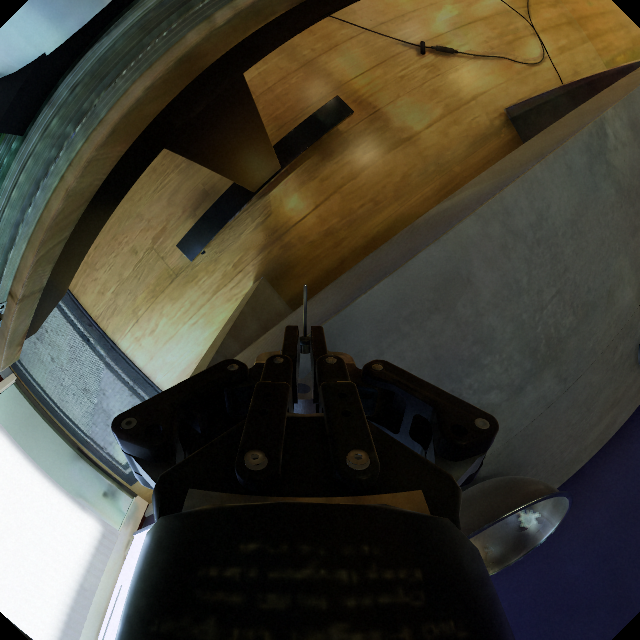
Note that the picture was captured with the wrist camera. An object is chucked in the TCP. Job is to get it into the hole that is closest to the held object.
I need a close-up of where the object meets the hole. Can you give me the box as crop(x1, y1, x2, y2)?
crop(260, 310, 380, 430)
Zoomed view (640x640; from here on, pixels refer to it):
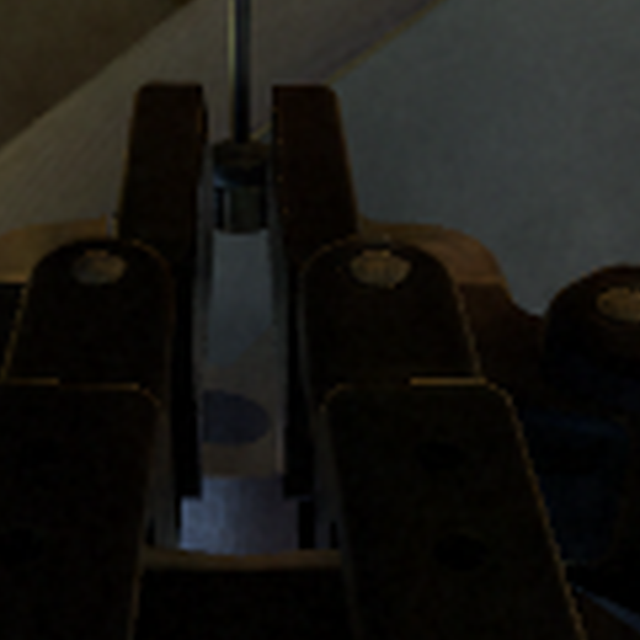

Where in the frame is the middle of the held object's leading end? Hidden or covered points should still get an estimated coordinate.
[239, 221]

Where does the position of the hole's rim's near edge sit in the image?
[217, 444]

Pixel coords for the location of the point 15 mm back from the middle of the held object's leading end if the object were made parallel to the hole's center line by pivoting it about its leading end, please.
[257, 88]

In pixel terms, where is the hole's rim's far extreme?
[223, 391]

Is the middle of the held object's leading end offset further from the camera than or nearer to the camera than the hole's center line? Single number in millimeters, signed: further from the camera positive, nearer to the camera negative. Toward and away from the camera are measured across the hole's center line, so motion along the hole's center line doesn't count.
3.1

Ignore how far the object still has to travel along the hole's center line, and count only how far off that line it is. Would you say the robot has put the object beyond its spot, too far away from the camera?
Yes

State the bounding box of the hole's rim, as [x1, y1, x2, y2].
[170, 390, 271, 445]

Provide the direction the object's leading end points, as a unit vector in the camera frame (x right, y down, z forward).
[-0.03, 0.94, 0.35]

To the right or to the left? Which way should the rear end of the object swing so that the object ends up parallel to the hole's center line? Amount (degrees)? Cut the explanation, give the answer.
7 deg right

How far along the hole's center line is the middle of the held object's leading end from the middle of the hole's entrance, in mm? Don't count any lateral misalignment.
22.5 mm

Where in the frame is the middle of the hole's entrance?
[220, 417]

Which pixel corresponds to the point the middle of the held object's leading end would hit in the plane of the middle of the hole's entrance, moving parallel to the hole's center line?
[215, 401]
